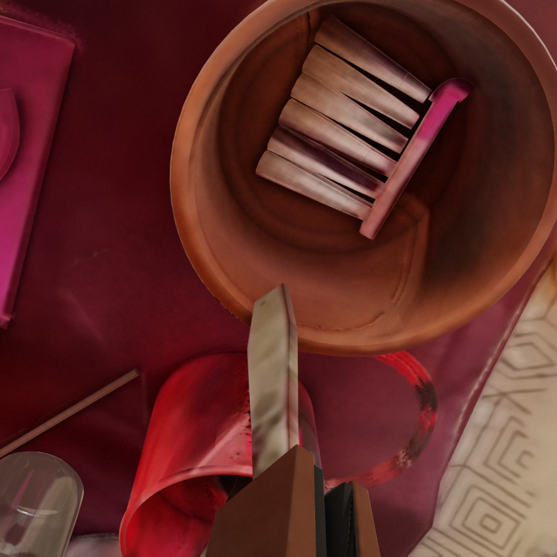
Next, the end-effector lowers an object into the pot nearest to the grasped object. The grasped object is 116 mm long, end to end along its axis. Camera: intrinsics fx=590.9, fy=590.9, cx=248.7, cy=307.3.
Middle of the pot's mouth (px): (367, 192)
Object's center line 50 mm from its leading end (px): (274, 383)
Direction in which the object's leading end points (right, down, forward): [0.02, -0.49, 0.87]
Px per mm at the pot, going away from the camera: 3.0
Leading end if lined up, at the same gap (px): (369, 196)
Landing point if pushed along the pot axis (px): (271, 290)

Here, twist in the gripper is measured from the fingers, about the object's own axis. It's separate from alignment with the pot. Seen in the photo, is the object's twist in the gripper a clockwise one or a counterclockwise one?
It's a clockwise twist.

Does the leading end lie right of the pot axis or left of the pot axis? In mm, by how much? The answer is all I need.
Left, 38.2 mm

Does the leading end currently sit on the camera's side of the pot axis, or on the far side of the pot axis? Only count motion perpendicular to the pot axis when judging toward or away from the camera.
Far side

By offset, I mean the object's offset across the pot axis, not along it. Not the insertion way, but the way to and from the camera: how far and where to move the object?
26.2 mm closer to the camera
